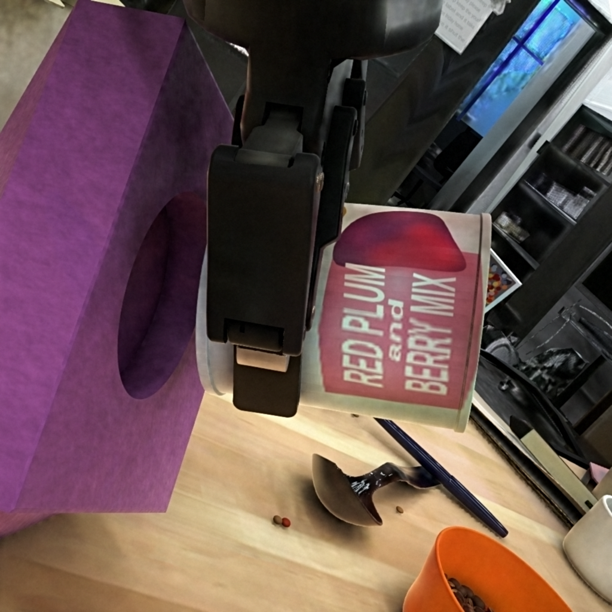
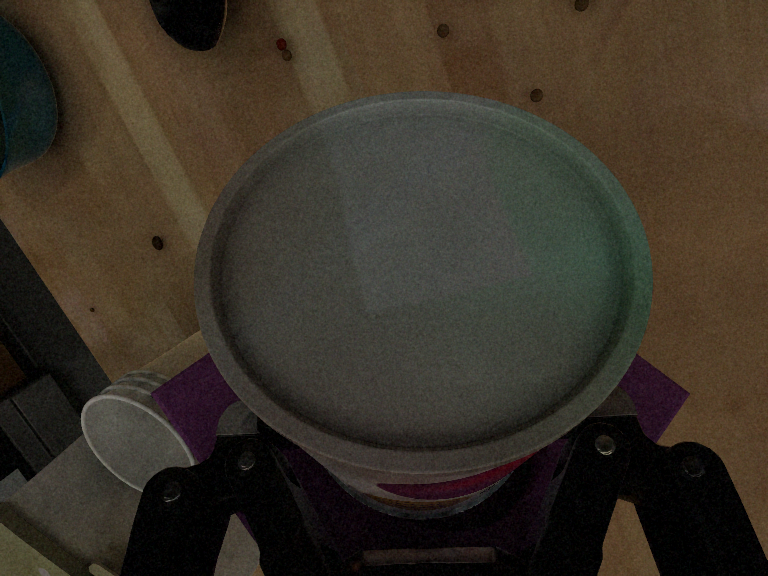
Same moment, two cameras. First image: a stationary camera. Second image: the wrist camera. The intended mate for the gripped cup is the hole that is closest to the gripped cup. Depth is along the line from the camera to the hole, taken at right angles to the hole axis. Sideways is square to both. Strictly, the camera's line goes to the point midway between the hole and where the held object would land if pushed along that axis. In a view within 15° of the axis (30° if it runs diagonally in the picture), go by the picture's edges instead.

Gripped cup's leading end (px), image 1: (225, 292)
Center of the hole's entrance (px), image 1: (169, 296)
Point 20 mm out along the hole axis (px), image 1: (220, 309)
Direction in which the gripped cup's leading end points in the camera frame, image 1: [-0.98, -0.12, 0.15]
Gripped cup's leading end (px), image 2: (417, 396)
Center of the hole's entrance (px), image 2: (444, 415)
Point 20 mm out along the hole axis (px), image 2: (454, 395)
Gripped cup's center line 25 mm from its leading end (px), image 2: (417, 371)
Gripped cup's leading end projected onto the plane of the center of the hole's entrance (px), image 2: (412, 413)
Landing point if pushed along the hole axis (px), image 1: (183, 281)

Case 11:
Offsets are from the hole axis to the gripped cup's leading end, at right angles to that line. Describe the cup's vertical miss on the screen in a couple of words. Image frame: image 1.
Too far up

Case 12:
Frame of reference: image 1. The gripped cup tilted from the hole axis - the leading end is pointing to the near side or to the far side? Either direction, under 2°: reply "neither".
Near side

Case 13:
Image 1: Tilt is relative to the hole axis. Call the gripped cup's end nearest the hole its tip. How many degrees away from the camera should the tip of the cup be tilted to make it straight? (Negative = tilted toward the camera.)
3°

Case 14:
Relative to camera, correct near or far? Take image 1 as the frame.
Near

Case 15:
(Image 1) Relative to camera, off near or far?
Far

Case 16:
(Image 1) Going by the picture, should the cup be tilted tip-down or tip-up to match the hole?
tip-up

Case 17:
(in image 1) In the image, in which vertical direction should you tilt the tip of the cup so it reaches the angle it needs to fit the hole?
Up

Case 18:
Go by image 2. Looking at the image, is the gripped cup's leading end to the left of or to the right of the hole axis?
Left

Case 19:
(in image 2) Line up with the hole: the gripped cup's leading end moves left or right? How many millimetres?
11.4 mm right
